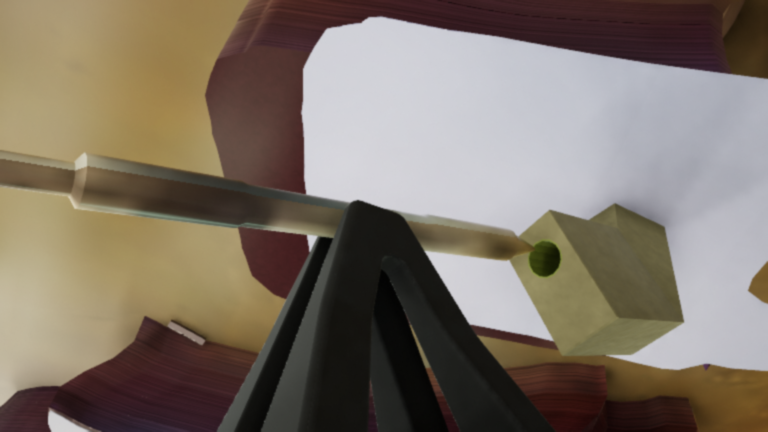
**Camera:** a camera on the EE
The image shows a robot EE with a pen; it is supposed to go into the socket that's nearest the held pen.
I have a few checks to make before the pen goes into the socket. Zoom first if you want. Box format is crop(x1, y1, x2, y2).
crop(440, 190, 560, 310)
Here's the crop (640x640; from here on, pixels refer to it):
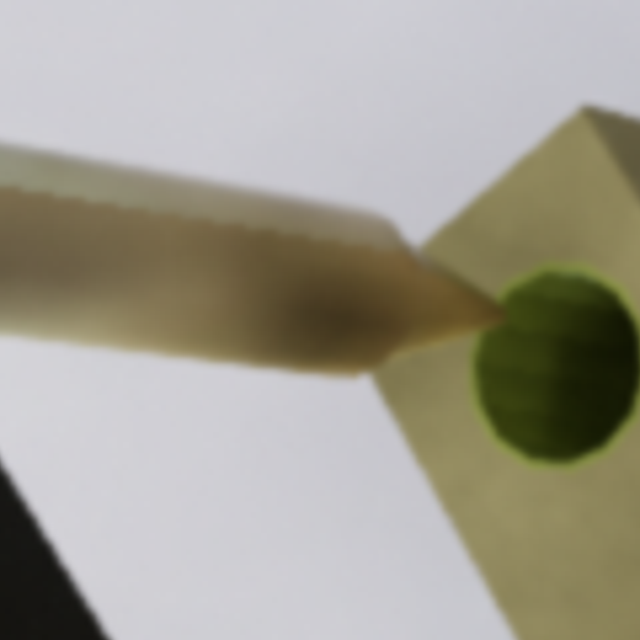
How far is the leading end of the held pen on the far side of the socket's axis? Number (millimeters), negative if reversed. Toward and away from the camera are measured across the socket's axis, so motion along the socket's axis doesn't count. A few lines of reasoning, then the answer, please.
Leading end at [500, 314], socket at [557, 366]
Gap along the axis ≈ 0.8 mm
Pushed straight in, it lands at [508, 316]
Its miss has a component of 57.0 px away from the camera
Scale that way ≈ 15.13 px/mm
Offset = 57.0 / 15.13 = 3.8 mm
Final answer: 3.8
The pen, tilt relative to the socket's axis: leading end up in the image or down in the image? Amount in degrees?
1° up
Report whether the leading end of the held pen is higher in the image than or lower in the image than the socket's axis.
Higher
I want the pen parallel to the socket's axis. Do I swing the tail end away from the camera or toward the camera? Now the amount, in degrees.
3° toward
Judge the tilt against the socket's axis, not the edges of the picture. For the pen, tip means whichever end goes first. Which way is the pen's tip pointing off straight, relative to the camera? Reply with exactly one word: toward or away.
toward
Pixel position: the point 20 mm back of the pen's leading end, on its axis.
[263, 279]
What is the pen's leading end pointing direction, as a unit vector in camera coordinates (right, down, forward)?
[0.79, 0.13, 0.60]
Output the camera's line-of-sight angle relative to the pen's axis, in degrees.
38
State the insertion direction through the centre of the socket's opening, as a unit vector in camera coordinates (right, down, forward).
[0.75, 0.15, 0.65]
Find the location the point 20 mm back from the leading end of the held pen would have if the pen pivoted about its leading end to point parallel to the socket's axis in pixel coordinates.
[281, 272]
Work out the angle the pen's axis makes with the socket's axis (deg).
4
